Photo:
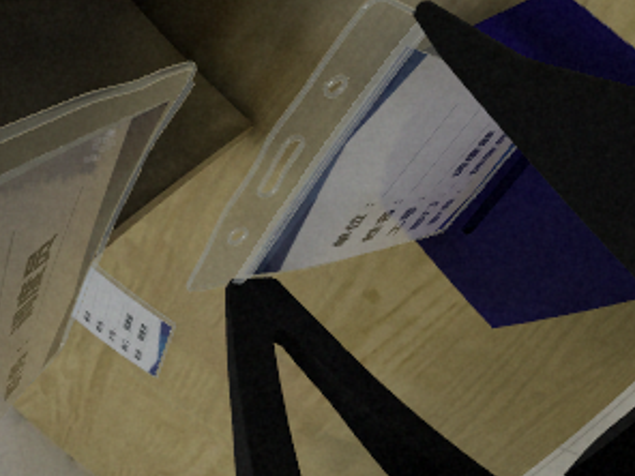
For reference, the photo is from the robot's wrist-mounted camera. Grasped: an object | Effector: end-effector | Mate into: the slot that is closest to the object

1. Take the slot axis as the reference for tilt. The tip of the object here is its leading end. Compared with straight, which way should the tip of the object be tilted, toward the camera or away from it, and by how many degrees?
Toward the camera, 7°
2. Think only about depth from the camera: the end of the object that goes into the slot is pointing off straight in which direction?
Away from the camera
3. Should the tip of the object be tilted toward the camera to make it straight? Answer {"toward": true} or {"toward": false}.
{"toward": true}
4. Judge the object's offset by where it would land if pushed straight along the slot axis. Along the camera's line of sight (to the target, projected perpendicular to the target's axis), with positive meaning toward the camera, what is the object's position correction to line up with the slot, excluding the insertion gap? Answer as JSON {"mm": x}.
{"mm": 4}
